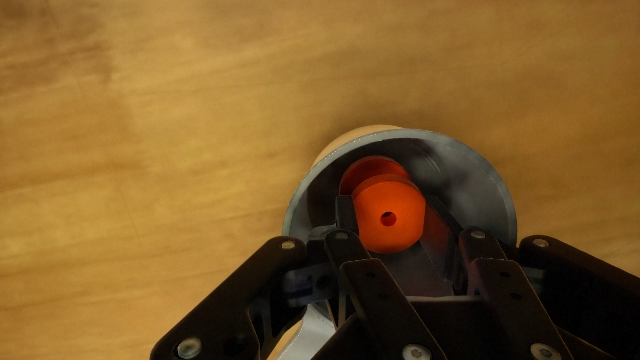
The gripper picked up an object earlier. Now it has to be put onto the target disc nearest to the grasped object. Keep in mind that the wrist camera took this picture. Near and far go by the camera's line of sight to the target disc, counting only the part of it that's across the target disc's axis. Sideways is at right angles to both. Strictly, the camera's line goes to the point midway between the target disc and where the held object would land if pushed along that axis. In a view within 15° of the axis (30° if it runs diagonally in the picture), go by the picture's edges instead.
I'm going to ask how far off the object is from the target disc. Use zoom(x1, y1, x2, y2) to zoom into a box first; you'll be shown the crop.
zoom(310, 130, 490, 310)
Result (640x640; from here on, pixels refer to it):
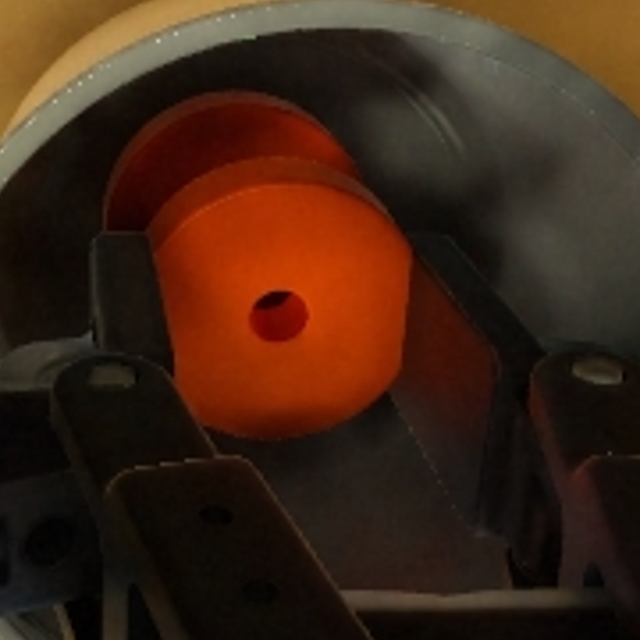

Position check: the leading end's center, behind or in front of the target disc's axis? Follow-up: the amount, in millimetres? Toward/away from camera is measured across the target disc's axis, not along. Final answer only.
5.7 mm behind

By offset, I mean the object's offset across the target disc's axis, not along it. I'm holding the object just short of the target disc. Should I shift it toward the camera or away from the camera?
I should shift it toward the camera.

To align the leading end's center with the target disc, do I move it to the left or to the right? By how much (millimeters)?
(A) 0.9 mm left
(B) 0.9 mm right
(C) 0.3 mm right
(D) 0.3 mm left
A

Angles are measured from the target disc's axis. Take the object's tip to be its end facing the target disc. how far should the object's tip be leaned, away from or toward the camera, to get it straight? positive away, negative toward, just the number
+4°

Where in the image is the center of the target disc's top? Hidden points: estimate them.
[238, 236]

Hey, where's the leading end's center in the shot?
[266, 283]

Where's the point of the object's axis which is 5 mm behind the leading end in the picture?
[272, 299]

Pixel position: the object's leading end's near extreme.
[215, 164]

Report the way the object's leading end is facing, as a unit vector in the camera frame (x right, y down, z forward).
[0.00, -0.35, 0.94]

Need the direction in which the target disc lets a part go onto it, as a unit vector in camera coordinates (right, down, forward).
[0.02, -0.28, 0.96]

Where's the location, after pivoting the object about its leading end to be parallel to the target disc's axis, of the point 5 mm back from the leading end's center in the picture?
[272, 297]

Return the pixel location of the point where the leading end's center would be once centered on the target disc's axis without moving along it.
[244, 249]

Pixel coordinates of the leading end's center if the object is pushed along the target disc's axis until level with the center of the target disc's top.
[259, 269]
